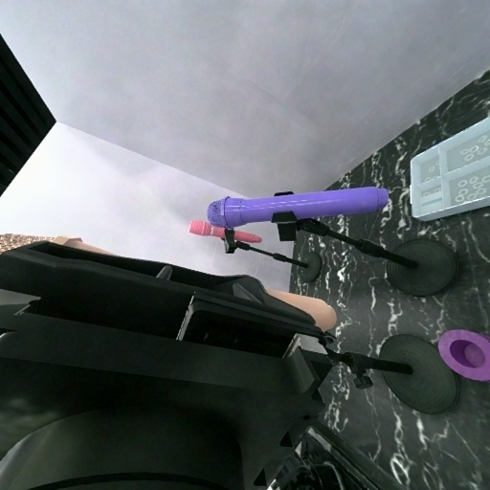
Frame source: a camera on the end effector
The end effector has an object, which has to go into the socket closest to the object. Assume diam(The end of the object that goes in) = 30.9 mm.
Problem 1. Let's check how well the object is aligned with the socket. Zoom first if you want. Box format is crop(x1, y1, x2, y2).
crop(210, 170, 490, 450)
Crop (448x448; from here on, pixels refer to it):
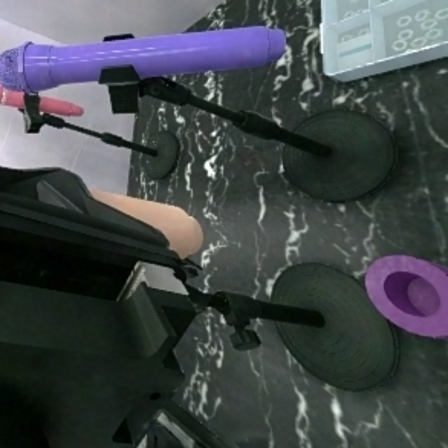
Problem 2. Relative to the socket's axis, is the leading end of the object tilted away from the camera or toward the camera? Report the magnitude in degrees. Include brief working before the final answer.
If it were straight, the object would be seen about 47° from end-on
It's seen about 41° from end-on
Its tail end leans 47 - 41 = 6° toward the camera, so its leading end points away from the camera
Answer: Away, 6 deg
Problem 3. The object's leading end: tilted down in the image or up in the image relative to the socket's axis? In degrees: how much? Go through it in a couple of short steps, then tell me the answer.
Leading end at (188, 234)
10 mm back along its center line: (176, 233)
If it were straight, that would be at (174, 231)
The difference has a component of 1.2 px down in the image
At about 1.77 px/mm, that's 1.2 / 1.77 = 0.7 mm
Its tail end leans asin(0.7 / 10) = 4° that way, so its leading end points up in the image
Answer: Up, 4 deg
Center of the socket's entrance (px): (410, 293)
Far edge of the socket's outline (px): (383, 286)
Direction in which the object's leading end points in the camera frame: [0.89, 0.24, 0.38]
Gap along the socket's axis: 221.8 mm
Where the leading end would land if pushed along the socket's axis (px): (409, 286)
